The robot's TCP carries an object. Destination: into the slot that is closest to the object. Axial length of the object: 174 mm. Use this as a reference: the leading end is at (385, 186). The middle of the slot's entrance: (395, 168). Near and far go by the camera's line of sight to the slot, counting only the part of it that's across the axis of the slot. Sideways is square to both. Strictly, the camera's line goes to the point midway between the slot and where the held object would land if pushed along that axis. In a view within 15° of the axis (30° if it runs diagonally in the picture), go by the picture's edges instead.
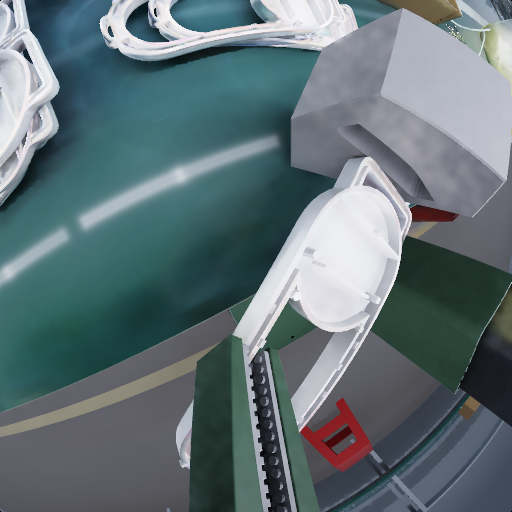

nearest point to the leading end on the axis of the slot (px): (391, 180)
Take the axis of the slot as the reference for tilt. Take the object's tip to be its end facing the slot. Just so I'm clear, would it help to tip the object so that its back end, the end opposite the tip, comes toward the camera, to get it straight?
No
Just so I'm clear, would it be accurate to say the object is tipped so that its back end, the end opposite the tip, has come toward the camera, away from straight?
Yes
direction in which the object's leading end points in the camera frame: [0.49, -0.87, 0.03]
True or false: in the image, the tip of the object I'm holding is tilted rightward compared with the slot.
True
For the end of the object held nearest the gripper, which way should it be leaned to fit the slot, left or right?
right
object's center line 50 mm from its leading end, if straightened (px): (346, 283)
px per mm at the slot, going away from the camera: 0.8
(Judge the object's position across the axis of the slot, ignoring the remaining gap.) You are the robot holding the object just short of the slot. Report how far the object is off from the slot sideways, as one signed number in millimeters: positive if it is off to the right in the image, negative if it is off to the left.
-1.7 mm
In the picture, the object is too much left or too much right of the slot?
Too much left
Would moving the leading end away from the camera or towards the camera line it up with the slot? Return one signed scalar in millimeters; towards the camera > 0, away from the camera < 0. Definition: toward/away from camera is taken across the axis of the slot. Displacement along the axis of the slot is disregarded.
11.4
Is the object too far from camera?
Yes
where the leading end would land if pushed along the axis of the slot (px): (389, 174)
